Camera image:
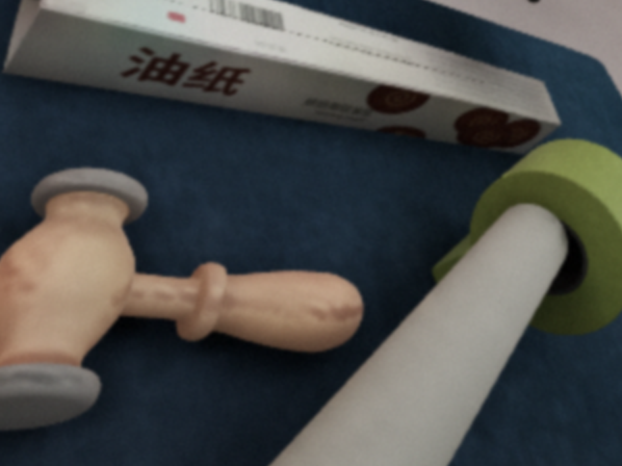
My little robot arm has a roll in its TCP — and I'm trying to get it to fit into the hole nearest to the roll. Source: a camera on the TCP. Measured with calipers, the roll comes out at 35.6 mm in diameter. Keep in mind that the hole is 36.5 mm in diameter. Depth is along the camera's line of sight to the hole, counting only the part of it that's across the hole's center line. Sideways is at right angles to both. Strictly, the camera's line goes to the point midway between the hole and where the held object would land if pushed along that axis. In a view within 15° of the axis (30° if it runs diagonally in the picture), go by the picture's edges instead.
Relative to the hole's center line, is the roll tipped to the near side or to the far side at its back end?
Near side
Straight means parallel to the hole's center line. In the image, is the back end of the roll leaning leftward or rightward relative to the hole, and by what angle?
Rightward, 2°
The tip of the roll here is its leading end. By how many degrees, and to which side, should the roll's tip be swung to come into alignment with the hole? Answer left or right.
2 degrees, right
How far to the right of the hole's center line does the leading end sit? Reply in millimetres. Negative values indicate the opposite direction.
-9.8
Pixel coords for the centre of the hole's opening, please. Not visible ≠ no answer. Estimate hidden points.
[546, 254]
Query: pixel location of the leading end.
[531, 240]
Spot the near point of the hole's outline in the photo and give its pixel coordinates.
[567, 229]
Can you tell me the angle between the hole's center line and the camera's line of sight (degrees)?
37
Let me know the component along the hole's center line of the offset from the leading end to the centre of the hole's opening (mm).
3.1
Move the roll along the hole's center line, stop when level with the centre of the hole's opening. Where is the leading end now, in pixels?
[533, 236]
